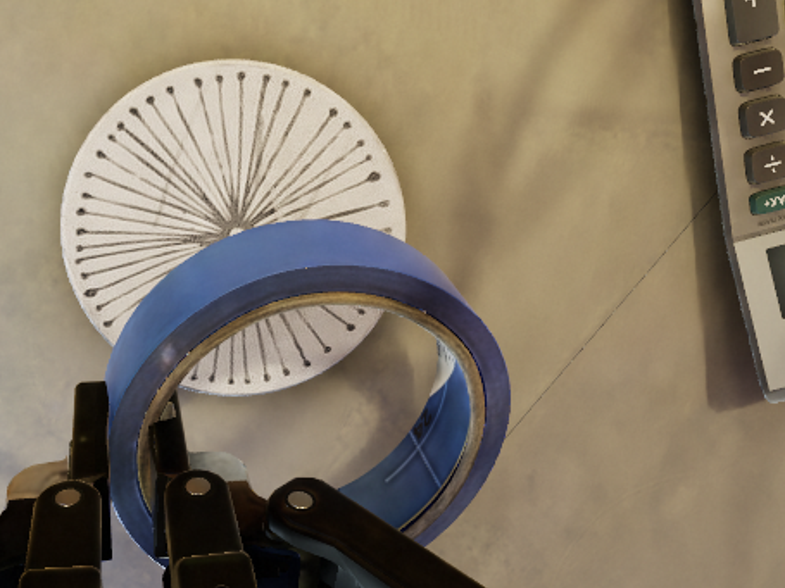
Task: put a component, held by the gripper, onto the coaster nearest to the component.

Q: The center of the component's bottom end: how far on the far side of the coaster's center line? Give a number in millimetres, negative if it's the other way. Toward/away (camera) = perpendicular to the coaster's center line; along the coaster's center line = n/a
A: 27.7
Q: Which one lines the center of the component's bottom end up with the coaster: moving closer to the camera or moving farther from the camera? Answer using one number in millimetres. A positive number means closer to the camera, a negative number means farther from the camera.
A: 27.7
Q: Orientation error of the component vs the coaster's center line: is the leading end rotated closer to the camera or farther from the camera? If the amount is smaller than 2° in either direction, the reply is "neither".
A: closer
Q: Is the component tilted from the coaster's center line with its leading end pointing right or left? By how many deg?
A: left, 8°
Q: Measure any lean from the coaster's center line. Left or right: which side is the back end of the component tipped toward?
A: Right
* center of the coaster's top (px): [236, 237]
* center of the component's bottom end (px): [295, 384]
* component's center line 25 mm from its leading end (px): [318, 446]
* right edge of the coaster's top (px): [407, 225]
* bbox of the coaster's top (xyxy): [60, 60, 406, 395]
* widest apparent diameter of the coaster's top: 347 px
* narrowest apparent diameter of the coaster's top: 335 px
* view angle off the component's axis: 37°
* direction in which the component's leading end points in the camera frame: [-0.24, -0.44, 0.87]
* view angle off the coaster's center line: 14°
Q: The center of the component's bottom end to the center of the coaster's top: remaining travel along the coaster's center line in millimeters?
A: Unclear from nearly end-on: about 34 to 61 mm. A look from the side would settle it.
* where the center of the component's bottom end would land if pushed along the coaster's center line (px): [286, 320]
